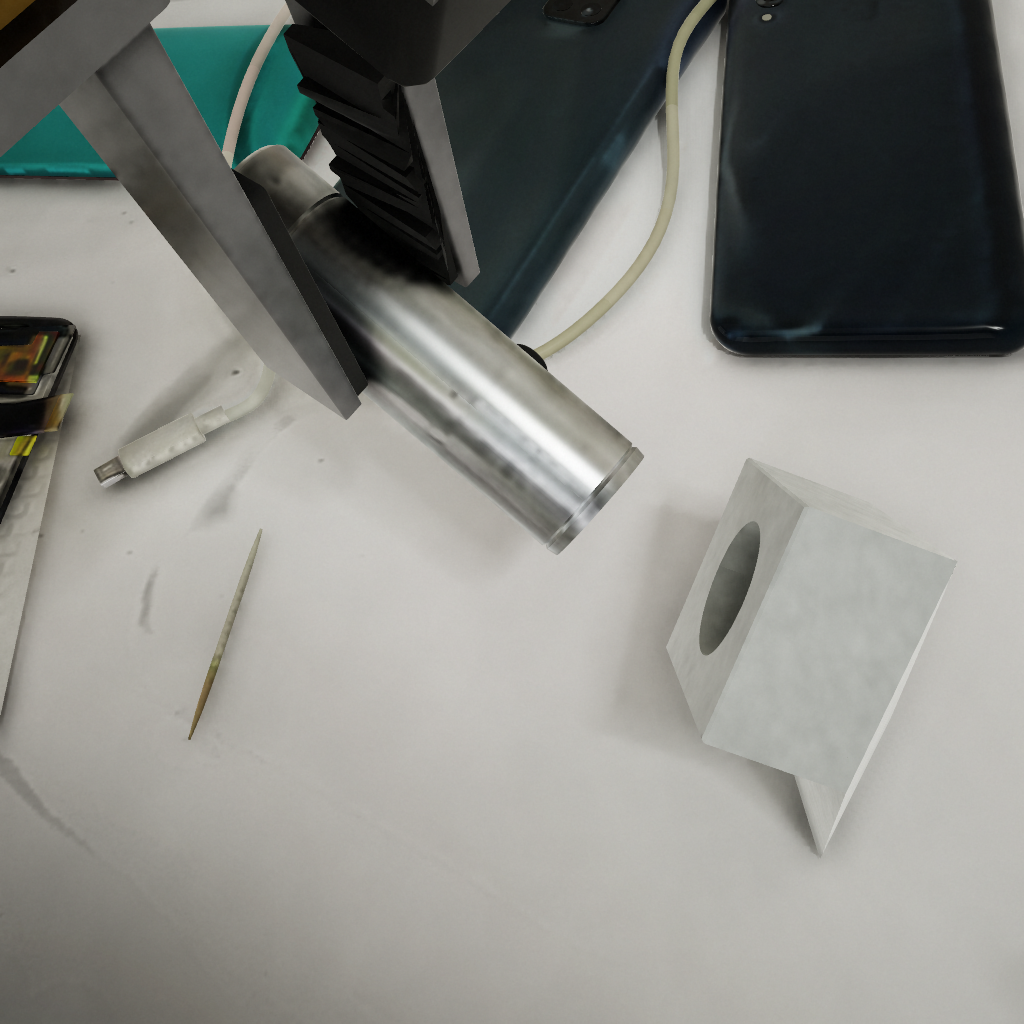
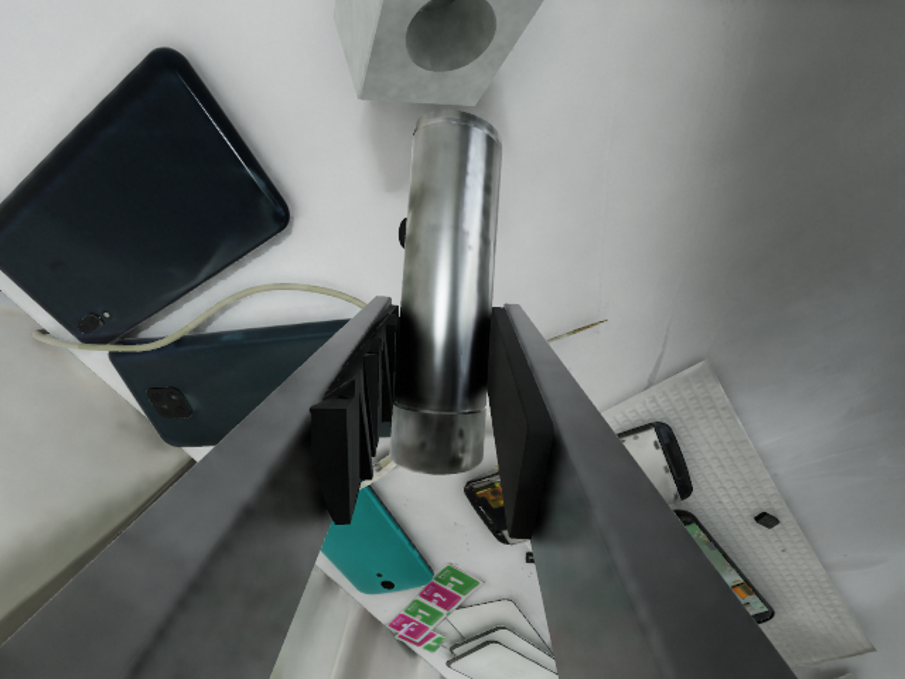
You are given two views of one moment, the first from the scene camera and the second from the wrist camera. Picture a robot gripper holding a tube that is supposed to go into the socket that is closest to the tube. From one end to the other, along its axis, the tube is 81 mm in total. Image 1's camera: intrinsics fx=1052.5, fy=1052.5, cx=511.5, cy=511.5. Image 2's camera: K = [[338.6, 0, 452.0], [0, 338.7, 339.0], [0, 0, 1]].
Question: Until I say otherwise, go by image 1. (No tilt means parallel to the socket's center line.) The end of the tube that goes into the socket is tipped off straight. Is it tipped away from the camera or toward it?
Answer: toward

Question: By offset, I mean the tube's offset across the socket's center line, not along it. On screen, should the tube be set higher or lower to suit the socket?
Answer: lower

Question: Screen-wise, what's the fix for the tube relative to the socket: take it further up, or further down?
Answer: Take it further down on the screen.

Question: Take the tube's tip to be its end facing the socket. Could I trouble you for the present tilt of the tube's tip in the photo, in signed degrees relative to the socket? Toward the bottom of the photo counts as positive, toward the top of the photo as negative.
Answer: +21.2°

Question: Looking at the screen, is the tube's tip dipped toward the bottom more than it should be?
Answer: Yes
